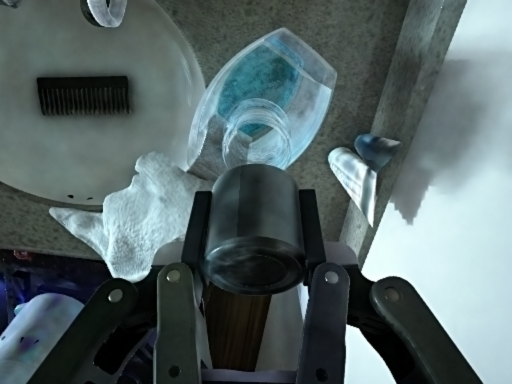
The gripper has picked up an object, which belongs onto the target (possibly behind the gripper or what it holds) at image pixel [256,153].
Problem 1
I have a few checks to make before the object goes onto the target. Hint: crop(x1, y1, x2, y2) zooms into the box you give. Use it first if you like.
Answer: crop(130, 90, 360, 320)
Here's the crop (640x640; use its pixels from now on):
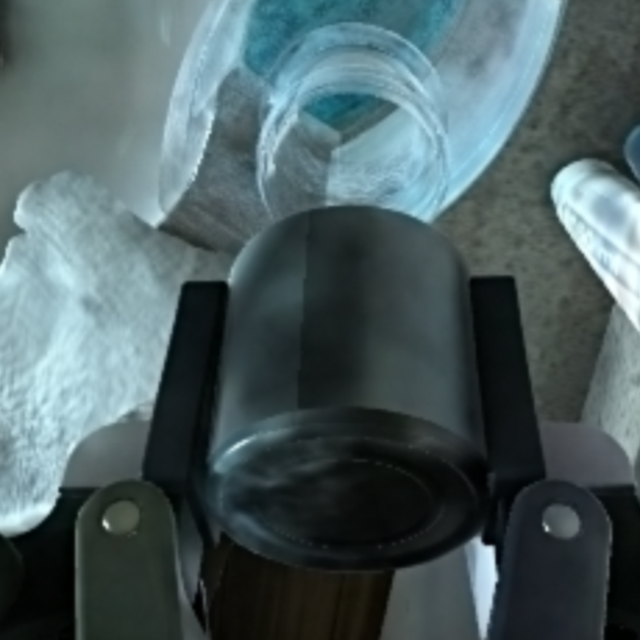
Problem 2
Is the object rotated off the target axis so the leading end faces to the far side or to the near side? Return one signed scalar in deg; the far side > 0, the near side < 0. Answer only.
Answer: -19
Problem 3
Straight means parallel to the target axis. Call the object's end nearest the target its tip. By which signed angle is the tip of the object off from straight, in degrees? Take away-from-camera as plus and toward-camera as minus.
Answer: -19°
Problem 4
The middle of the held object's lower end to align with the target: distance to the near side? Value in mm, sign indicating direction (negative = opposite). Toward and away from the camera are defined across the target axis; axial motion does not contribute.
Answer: 17.1
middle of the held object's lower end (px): x=351, y=296
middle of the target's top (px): x=353, y=177
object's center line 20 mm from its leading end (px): x=350, y=386
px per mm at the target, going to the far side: 5.2
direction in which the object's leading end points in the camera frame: [0.01, -0.70, 0.71]
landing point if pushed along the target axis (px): x=352, y=263
